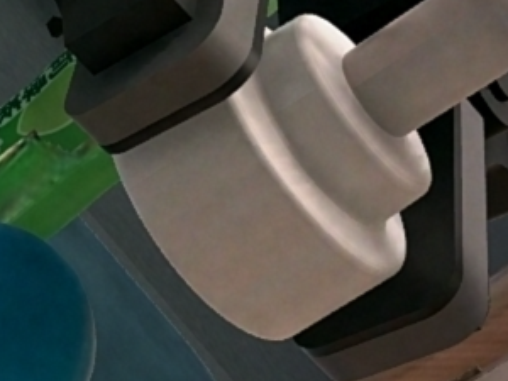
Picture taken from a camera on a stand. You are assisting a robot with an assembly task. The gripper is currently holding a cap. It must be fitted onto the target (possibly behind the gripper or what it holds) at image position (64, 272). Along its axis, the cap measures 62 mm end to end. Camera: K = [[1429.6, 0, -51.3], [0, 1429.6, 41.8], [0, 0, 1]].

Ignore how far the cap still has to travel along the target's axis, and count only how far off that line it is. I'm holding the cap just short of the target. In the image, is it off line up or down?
down
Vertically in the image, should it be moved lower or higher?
Higher
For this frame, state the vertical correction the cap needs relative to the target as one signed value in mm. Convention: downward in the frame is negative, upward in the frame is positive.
+4 mm
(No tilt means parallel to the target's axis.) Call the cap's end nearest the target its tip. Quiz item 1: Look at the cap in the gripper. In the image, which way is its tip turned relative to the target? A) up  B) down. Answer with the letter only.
A
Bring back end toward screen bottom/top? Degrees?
Toward screen top, 3°
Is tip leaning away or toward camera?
away
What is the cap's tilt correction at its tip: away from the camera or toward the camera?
The tip needs 6° toward the camera.
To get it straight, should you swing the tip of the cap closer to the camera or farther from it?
closer
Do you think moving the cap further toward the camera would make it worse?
No
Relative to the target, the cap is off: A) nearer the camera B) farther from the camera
B
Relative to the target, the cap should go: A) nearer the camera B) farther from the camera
A
